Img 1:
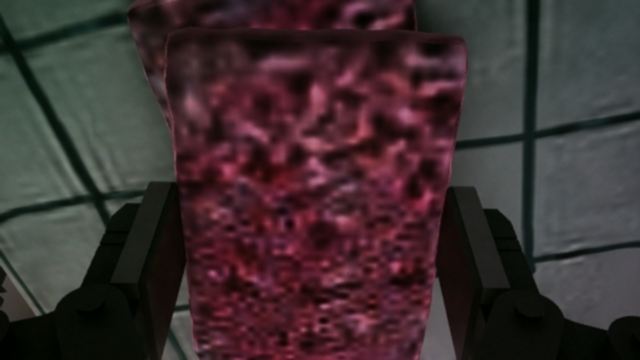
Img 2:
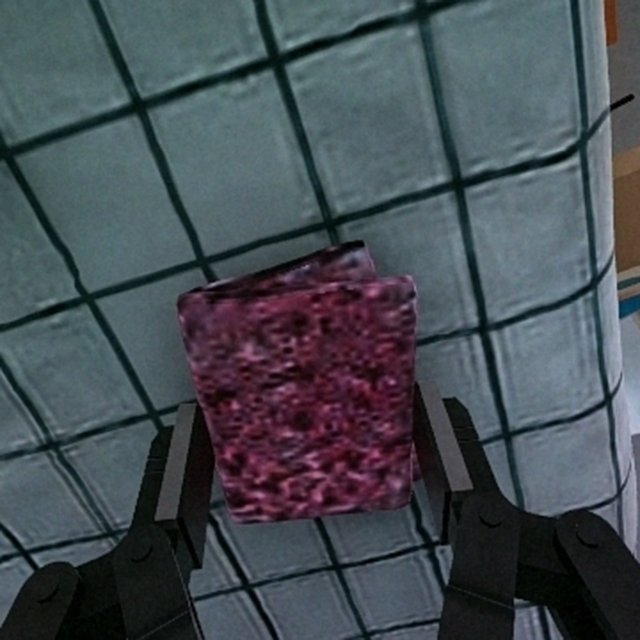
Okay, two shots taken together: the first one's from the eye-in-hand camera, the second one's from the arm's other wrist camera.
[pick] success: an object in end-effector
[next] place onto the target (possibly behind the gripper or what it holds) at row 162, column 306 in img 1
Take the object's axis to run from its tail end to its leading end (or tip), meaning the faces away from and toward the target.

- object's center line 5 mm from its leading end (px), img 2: (311, 423)
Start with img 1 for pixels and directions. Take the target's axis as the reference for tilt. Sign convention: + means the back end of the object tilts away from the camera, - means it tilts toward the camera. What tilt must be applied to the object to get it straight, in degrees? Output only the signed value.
+8
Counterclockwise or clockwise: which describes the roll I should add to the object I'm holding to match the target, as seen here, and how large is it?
Counterclockwise, 12°.
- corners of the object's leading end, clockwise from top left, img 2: (173, 292), (415, 268), (410, 496), (233, 513)
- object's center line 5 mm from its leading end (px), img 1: (311, 228)
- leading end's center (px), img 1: (311, 215)
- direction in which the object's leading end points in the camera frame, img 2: [-0.05, -0.52, 0.85]
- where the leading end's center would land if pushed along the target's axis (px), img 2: (309, 384)
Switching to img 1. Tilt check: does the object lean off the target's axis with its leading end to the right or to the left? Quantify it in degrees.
right, 1 degree
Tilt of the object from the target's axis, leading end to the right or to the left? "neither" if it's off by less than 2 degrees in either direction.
neither
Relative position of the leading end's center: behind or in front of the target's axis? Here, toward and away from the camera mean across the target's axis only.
behind
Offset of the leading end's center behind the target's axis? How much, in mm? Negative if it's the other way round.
6
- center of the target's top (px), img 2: (314, 399)
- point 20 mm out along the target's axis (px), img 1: (306, 219)
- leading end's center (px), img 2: (310, 410)
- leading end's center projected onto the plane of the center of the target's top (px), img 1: (311, 181)
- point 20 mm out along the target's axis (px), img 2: (316, 444)
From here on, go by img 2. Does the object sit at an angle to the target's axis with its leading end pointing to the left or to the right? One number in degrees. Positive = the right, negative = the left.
-1
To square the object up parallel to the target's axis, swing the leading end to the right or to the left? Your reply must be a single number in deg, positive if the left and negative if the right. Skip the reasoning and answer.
-1
